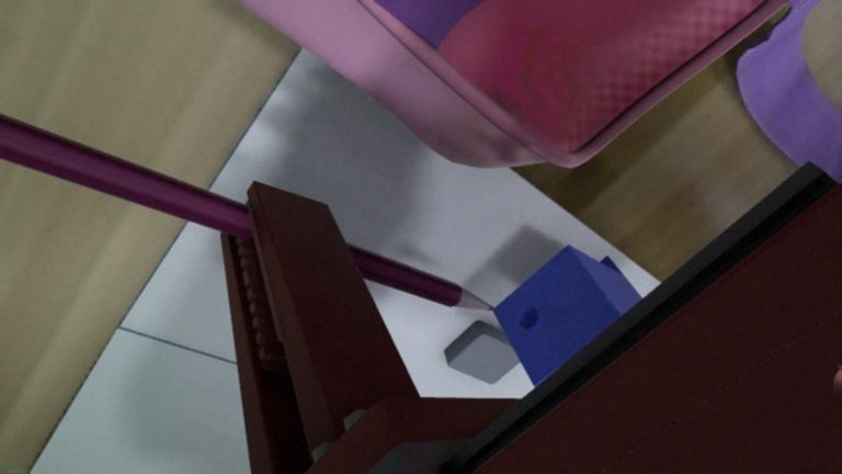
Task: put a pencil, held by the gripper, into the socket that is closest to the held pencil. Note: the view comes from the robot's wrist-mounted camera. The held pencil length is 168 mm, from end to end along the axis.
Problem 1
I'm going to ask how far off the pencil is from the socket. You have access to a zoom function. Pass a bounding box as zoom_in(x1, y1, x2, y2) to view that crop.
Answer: zoom_in(440, 260, 570, 390)
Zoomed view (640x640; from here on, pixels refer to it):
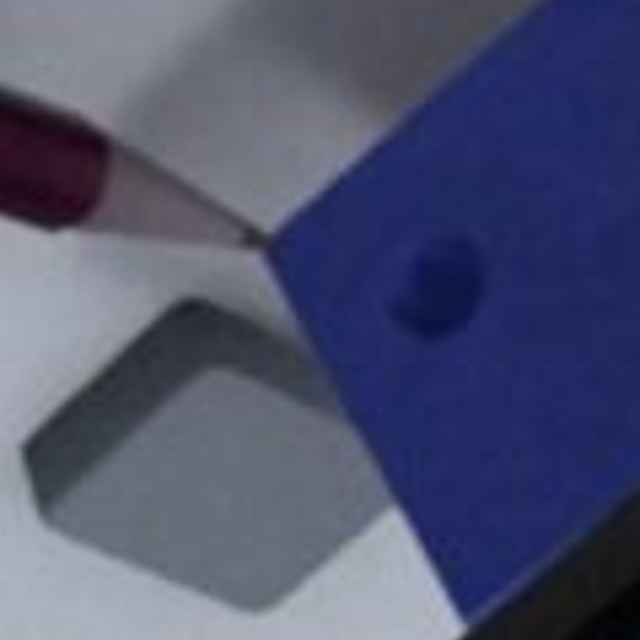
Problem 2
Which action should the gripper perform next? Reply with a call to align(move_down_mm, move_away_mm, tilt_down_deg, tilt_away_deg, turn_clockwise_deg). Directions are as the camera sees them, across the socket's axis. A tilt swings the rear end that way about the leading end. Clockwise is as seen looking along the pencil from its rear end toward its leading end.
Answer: align(-1.2, 0.3, 1, -7, 0)
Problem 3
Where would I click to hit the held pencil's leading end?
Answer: (274, 246)
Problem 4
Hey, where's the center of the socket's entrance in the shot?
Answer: (434, 281)
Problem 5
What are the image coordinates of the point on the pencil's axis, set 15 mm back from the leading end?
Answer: (132, 196)
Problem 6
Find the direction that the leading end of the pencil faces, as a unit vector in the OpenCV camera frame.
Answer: [0.75, 0.32, 0.58]
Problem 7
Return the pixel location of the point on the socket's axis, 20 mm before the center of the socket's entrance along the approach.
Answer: (290, 234)
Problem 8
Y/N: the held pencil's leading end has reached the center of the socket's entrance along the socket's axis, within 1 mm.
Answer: no
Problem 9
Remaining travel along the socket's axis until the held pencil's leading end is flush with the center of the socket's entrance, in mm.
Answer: 22.0 mm
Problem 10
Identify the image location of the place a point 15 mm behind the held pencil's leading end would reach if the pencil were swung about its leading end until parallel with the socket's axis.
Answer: (149, 207)
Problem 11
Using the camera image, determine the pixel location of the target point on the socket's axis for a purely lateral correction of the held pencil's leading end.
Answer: (275, 229)
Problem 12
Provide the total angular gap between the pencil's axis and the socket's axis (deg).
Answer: 7°
